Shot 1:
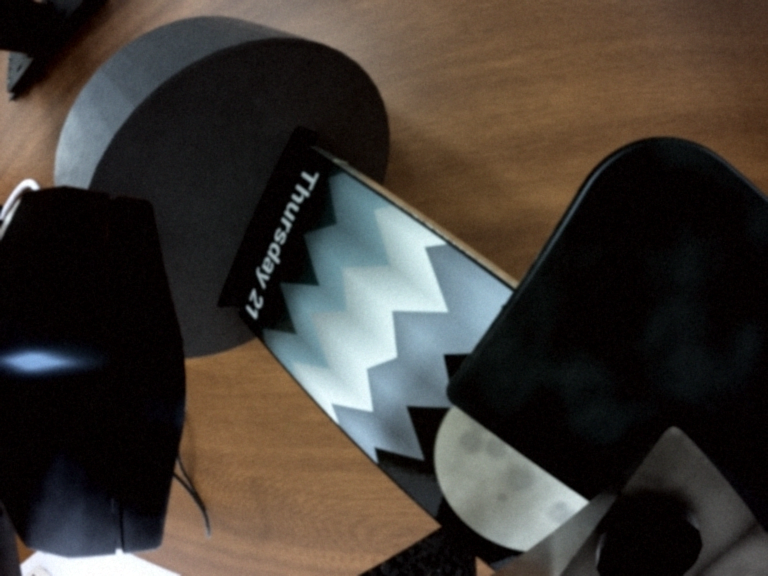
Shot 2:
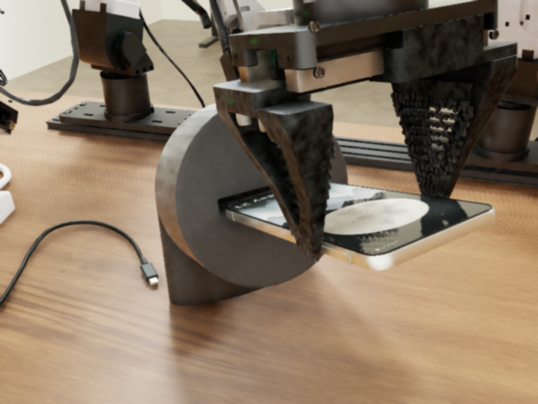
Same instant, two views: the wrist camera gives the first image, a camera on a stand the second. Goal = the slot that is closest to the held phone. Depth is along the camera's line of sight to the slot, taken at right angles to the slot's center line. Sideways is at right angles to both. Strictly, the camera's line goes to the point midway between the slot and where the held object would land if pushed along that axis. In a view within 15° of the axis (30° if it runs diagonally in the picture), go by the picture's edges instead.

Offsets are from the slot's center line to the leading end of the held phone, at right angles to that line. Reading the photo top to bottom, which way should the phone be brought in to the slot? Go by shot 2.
Toward the top
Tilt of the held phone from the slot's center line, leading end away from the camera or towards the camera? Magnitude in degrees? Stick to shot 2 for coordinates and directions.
0°
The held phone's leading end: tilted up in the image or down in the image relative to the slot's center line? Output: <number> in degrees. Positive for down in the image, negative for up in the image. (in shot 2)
1
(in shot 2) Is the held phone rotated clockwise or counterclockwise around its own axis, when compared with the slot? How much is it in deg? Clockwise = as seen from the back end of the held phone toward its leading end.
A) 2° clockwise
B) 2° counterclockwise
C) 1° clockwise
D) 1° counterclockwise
B
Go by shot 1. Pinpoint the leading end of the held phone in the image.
[267, 229]
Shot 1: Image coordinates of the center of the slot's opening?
[262, 224]
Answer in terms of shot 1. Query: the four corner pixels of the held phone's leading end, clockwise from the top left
[295, 146], [310, 150], [247, 299], [232, 300]
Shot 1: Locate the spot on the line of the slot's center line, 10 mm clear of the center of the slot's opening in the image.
[277, 239]
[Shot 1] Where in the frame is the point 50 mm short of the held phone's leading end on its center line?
[358, 314]
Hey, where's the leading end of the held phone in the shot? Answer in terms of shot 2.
[269, 197]
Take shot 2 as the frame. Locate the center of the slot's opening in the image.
[268, 194]
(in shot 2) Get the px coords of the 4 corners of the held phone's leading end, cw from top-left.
[225, 206], [307, 179], [309, 189], [228, 216]
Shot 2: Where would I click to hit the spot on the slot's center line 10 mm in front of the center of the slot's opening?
[275, 195]
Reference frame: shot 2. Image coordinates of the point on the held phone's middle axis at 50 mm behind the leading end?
[305, 205]
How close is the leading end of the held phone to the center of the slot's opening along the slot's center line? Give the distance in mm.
2 mm
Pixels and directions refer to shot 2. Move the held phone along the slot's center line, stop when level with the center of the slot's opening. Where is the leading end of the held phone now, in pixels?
[268, 197]
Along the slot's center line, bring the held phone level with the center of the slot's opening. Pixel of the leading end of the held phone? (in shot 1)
[264, 227]
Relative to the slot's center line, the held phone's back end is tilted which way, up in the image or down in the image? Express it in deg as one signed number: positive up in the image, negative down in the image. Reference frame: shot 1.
0
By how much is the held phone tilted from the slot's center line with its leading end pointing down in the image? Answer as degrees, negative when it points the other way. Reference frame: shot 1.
0
